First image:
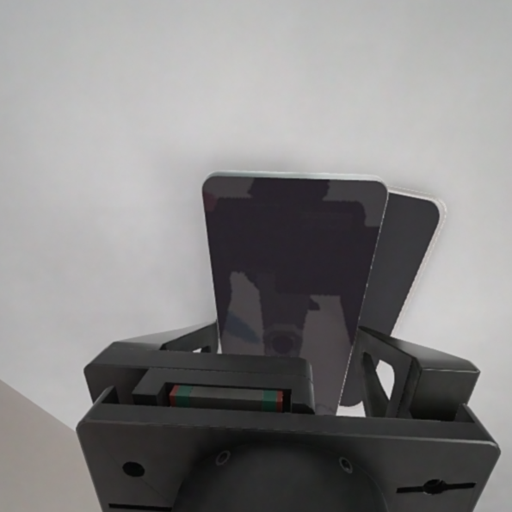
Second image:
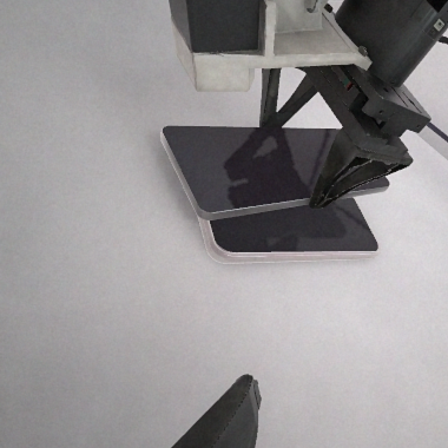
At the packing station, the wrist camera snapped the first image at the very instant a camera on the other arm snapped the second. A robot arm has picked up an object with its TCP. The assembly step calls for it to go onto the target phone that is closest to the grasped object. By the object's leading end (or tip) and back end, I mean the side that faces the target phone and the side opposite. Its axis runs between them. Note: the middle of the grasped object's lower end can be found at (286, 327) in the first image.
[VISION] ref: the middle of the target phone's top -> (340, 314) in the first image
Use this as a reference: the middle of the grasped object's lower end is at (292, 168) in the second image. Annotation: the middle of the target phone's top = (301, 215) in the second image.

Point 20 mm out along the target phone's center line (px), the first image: (345, 331)
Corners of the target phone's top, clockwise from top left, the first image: (311, 175), (448, 203), (360, 409), (263, 393)
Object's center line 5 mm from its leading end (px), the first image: (286, 333)
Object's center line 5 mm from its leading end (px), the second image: (294, 163)
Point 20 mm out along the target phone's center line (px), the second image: (314, 198)
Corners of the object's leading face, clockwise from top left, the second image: (157, 135), (347, 135), (388, 192), (199, 223)
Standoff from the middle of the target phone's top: 17.7 mm
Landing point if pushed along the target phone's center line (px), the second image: (281, 183)
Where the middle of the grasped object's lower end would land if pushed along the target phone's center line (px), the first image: (286, 313)

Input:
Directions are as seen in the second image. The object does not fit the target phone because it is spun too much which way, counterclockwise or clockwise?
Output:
counterclockwise

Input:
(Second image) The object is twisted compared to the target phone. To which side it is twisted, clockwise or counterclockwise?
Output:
Counterclockwise

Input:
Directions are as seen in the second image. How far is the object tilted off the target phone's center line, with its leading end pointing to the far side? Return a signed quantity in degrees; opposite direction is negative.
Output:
7

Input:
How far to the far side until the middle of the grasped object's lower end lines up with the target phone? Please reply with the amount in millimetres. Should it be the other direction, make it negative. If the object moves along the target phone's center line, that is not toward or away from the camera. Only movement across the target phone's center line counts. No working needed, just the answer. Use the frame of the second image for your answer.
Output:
-20.2

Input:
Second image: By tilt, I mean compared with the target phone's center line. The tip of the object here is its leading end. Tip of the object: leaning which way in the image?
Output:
Right

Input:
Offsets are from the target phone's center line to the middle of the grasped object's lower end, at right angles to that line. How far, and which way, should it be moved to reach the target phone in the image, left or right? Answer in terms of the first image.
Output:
32.7 mm right

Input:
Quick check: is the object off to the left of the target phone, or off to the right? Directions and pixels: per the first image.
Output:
It's off to the left.
